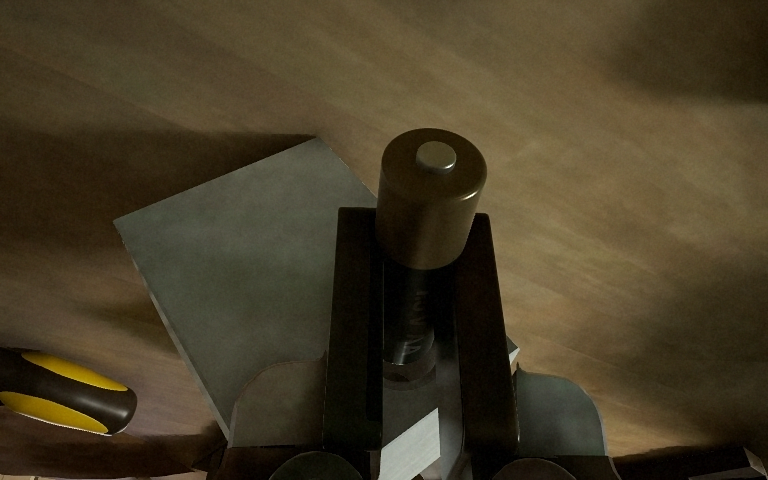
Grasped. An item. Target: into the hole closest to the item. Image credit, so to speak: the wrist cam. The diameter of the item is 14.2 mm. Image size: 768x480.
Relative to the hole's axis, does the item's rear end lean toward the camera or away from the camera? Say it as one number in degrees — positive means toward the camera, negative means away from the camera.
+0.7

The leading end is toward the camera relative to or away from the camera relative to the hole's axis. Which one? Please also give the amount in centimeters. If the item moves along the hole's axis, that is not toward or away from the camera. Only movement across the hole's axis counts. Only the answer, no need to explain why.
Away, 0.18 cm
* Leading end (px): (398, 334)
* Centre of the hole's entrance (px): (400, 345)
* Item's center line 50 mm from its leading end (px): (436, 155)
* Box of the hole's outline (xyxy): [361, 311, 438, 382]
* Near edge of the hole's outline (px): (392, 381)
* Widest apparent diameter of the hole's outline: 78 px
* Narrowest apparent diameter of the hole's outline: 70 px
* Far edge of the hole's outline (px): (407, 312)
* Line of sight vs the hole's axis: 27.7 deg
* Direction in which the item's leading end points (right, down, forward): [-0.08, 0.61, 0.79]
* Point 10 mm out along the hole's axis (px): (405, 320)
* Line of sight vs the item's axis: 28.1 deg
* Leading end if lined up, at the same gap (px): (400, 343)
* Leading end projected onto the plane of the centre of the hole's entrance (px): (398, 336)
